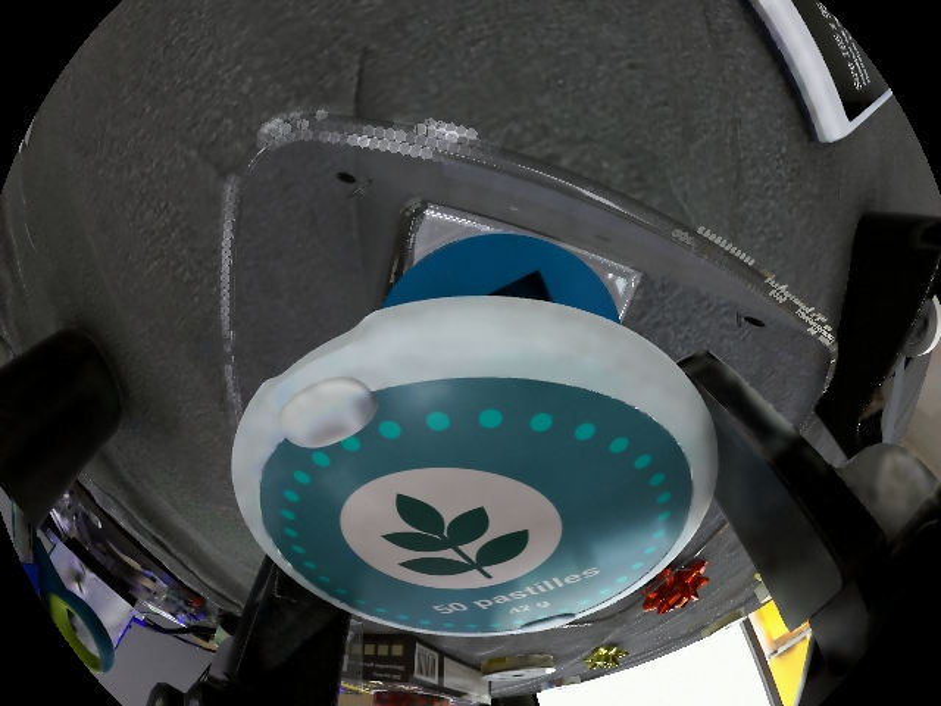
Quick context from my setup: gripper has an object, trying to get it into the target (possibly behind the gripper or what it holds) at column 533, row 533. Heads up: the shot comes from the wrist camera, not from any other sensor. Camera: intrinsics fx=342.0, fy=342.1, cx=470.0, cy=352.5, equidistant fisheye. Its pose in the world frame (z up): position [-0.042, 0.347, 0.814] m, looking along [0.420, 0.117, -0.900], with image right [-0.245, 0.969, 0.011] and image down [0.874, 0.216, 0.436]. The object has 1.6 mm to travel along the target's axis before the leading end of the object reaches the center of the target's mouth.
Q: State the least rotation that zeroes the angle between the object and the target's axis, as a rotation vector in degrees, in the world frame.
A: [0, 0, 0]
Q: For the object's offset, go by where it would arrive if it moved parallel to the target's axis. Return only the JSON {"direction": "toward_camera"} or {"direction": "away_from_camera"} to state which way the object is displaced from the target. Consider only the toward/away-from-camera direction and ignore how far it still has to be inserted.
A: {"direction": "toward_camera"}
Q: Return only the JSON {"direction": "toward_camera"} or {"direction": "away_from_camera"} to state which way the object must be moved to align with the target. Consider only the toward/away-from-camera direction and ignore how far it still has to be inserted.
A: {"direction": "away_from_camera"}
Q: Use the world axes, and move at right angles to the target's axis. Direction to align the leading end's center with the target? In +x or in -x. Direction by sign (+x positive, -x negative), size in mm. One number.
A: -1.0
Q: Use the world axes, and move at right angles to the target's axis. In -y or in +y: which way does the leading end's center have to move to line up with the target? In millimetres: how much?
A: +y, 9.5 mm
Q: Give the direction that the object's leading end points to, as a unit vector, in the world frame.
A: [0.01, 0.01, -1.00]
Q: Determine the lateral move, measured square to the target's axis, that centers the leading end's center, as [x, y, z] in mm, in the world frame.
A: [-1.0, 9.5, 0.0]
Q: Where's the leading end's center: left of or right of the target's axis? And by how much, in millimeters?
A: left, 9.2 mm
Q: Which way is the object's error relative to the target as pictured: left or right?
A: Left
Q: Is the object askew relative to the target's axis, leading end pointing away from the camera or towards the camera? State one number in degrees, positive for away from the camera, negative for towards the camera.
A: 0
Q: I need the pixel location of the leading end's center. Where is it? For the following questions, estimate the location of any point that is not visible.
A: (477, 540)
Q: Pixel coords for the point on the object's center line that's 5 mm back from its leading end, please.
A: (477, 566)
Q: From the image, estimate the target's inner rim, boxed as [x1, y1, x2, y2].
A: [250, 132, 839, 620]
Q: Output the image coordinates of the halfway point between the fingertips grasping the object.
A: (475, 470)
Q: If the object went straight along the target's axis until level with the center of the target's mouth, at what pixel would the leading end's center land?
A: (476, 532)
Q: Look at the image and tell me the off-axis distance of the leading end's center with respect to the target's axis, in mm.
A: 9.5 mm
